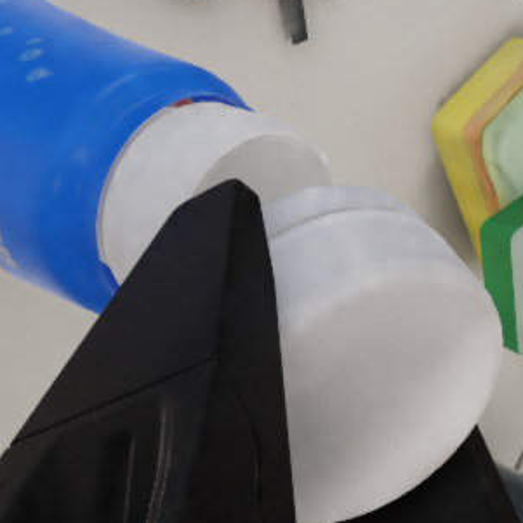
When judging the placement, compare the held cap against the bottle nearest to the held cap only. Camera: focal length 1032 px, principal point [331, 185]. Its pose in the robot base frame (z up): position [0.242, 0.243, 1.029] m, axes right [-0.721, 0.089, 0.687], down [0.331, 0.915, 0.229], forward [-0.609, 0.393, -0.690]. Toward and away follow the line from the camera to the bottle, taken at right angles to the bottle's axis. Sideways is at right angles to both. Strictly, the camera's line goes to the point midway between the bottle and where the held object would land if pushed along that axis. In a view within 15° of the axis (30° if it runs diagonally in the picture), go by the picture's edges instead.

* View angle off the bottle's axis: 44°

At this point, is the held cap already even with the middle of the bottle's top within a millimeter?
No

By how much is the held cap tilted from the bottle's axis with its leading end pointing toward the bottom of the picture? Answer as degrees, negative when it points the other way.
-19

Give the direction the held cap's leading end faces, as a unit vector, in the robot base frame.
[-0.30, -0.17, -0.94]

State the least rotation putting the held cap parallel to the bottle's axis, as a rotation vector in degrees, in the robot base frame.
[10, -18, 0]

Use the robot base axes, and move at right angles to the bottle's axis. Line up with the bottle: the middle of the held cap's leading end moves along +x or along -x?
-x
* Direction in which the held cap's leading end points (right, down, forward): [-0.44, -0.47, 0.76]
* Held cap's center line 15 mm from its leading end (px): [352, 381]

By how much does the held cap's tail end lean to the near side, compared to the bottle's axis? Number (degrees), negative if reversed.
7

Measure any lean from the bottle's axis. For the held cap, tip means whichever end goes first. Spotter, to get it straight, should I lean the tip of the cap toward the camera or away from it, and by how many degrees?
Toward the camera, 7°
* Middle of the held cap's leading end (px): [301, 313]
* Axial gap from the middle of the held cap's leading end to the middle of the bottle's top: 0.016 m

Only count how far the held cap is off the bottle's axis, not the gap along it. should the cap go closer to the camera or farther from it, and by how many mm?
farther from the camera, 3 mm

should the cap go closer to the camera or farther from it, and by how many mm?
farther from the camera, 3 mm

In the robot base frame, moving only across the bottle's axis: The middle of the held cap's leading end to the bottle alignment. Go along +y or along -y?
-y
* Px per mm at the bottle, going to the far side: 4.9
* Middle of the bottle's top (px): [262, 235]
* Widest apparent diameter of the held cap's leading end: 304 px
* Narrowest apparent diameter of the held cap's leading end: 216 px
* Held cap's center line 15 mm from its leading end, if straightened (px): [381, 350]

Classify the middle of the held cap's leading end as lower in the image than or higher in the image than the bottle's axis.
Lower

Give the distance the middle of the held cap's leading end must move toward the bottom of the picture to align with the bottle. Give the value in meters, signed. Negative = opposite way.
-0.008
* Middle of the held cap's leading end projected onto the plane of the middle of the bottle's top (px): [228, 279]
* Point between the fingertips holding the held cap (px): [304, 273]

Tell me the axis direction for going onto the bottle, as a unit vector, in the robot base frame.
[0.00, 0.00, -1.00]
